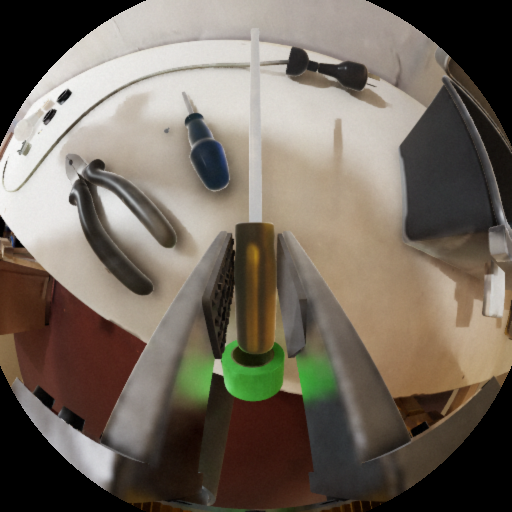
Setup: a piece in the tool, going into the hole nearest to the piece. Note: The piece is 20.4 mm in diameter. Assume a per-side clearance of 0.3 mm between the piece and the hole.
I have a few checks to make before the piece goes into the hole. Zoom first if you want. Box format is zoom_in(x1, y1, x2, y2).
zoom_in(160, 190, 340, 370)
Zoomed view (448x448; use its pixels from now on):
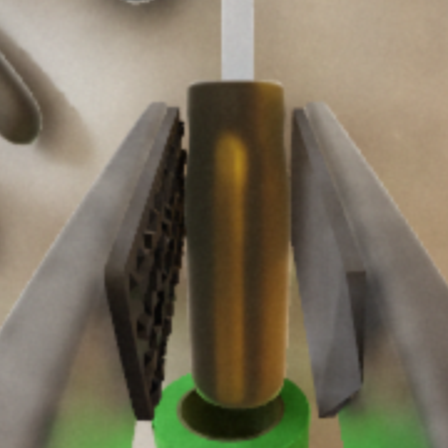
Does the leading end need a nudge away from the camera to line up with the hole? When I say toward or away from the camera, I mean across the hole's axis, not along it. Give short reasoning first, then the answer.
Leading end at [238, 391], hole at [230, 407]
Gap along the axis ≈ 1.4 mm
Pushed straight in, it lands at [238, 396]
Its miss has a component of 11.1 px away from the camera
Scale that way ≈ 2.73 px/mm
Offset = 11.1 / 2.73 = 4.1 mm
So: No
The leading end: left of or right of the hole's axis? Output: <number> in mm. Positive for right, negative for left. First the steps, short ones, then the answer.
Leading end at [238, 391], hole at [230, 407]
Gap along the axis ≈ 1.4 mm
Pushed straight in, it lands at [238, 396]
Its miss has a component of 9.0 px right
Scale that way ≈ 4.66 px/mm
Offset = 9.0 / 4.66 = 1.9 mm
So: 1.9
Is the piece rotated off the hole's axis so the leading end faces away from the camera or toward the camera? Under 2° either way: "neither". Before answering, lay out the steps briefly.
If it were straight, the piece would be seen about 54° from end-on
It's seen about 55° from end-on
Its back end leans 55 - 54 = 1° away from the camera, so its leading end points toward the camera
So: neither
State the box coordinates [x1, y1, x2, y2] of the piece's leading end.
[198, 370, 278, 414]
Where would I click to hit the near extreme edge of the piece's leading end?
[239, 414]
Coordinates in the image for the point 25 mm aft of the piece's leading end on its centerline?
[237, 287]
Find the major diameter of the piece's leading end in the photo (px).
79
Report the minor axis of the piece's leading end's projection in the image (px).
44
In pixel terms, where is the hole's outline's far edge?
[229, 379]
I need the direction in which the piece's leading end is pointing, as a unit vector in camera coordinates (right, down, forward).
[0.01, 0.99, 0.13]
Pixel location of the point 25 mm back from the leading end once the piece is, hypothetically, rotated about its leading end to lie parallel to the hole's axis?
[234, 289]
